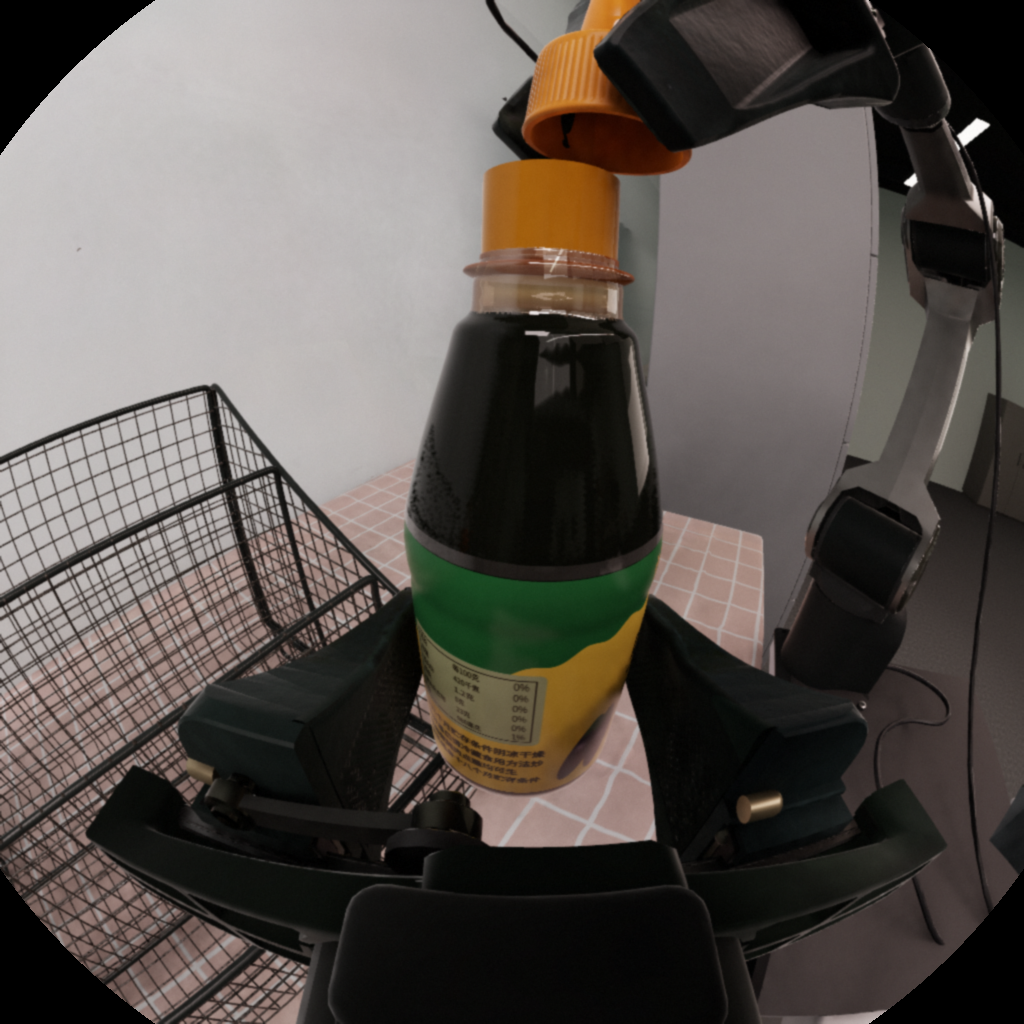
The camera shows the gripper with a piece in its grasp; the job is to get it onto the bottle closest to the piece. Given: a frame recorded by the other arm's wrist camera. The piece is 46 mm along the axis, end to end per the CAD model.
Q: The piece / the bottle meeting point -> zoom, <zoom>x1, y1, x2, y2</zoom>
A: <zoom>380, 0, 840, 460</zoom>
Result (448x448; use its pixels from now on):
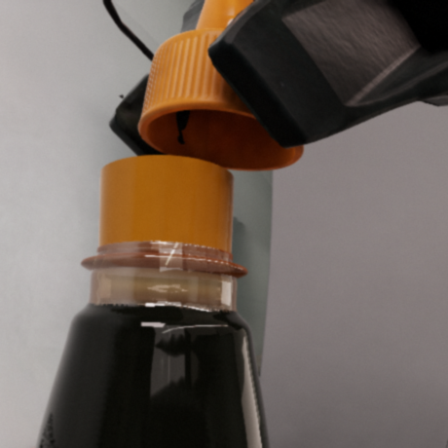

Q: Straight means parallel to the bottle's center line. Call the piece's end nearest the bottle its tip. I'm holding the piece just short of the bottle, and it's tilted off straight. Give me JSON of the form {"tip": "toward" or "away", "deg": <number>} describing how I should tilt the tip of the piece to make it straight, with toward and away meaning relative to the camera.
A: {"tip": "away", "deg": 2}

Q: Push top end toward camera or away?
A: toward

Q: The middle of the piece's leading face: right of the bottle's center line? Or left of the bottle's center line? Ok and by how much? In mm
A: Right, 10 mm

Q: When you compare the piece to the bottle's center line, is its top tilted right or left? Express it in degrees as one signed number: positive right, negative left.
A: 5

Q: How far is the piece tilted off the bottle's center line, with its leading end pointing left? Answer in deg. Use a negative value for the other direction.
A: 5

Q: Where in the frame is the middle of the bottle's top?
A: (167, 175)

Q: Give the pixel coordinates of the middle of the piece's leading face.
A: (220, 142)

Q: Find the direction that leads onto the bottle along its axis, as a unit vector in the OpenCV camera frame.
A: [-0.03, 0.89, 0.46]

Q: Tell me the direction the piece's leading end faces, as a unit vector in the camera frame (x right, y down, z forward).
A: [-0.12, 0.90, 0.43]

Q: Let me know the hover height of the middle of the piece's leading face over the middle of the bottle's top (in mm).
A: 8 mm

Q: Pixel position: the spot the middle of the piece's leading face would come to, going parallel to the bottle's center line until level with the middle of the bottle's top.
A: (219, 179)
